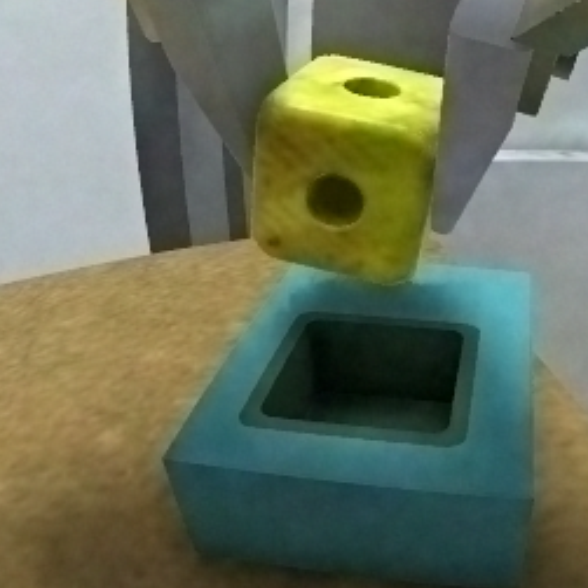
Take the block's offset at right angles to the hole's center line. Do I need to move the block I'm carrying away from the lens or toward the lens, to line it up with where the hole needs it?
I need to move it toward the lens.

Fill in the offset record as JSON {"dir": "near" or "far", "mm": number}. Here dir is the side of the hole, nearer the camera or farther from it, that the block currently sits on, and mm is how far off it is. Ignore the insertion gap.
{"dir": "far", "mm": 24.7}

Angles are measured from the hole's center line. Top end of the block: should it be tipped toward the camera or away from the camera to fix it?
away

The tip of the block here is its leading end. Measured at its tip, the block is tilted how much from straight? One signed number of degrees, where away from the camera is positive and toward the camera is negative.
+11.1°

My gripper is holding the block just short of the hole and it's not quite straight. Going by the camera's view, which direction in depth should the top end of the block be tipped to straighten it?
Away from the camera

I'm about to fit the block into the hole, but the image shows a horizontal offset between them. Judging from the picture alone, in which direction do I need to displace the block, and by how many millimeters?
Right, 3.4 mm.

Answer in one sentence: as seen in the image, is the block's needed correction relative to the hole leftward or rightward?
Its needed correction is rightward.

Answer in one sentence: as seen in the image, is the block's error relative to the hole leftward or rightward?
Its error is leftward.

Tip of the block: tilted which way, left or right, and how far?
7.5° to the left

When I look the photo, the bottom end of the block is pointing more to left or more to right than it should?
left
